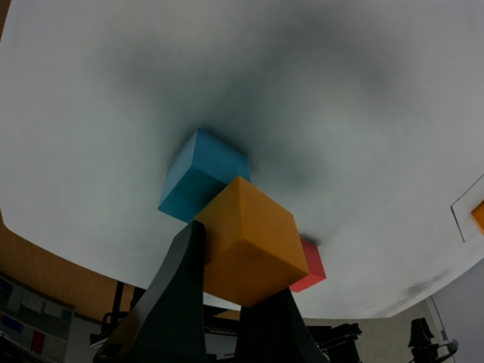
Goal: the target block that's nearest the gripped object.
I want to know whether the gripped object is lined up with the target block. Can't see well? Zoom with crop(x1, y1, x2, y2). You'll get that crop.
crop(120, 90, 370, 340)
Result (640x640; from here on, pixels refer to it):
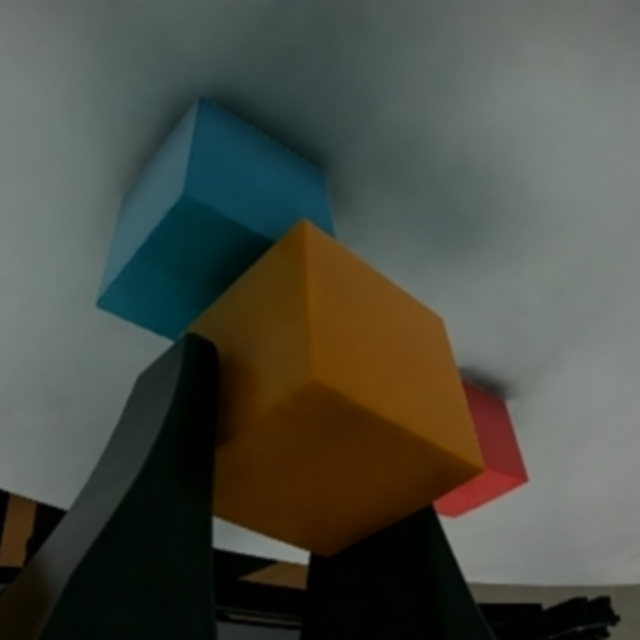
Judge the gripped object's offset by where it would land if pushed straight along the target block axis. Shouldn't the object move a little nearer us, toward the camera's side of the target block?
Yes
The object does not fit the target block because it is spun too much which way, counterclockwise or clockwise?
clockwise
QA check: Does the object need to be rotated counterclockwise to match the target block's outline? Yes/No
Yes
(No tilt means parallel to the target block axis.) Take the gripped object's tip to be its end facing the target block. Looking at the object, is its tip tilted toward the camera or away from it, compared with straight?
away
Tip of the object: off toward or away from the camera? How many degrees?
Away, 7°
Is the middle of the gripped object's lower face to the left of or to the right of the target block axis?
Right
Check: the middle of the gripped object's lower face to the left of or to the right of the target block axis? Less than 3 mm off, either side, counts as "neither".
Right
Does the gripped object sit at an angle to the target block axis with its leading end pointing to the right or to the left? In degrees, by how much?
Right, 2°
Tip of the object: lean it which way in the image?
Left
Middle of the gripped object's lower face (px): (311, 327)
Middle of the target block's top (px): (214, 296)
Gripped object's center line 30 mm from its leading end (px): (317, 442)
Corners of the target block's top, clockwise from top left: (183, 192), (345, 281), (238, 371), (91, 308)
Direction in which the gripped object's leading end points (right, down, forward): [-0.04, -0.56, 0.83]
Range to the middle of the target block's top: 13.3 cm
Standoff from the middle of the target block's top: 8 mm
